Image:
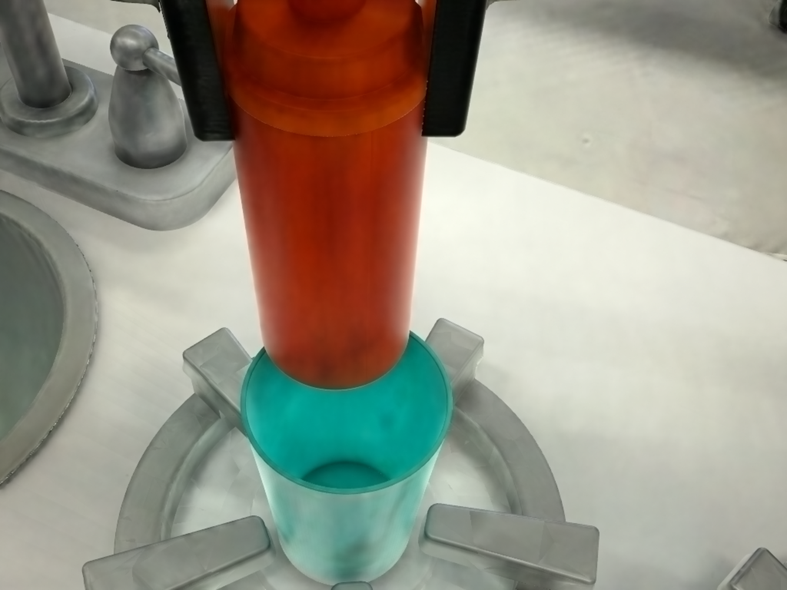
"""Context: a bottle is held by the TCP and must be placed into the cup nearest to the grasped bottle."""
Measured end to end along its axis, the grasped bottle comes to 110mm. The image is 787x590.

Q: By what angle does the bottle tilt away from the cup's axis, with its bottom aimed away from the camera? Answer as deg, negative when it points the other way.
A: 0

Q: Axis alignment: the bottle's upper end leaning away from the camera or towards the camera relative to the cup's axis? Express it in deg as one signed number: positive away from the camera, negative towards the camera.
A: 0

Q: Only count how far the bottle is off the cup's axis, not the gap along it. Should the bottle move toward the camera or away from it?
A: toward

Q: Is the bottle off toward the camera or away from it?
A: away

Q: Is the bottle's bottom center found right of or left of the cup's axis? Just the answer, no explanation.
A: left

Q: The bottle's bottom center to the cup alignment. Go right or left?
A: right

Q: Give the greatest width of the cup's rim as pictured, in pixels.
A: 200 px

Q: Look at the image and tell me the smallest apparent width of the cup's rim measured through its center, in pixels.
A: 170 px

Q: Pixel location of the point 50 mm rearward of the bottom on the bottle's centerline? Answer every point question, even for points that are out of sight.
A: (338, 178)

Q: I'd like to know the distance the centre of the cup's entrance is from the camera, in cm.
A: 19.9 cm

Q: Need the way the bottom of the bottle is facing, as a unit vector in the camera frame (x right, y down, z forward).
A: [-0.06, 0.62, 0.78]

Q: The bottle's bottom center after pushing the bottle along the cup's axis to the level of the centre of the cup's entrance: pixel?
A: (335, 336)
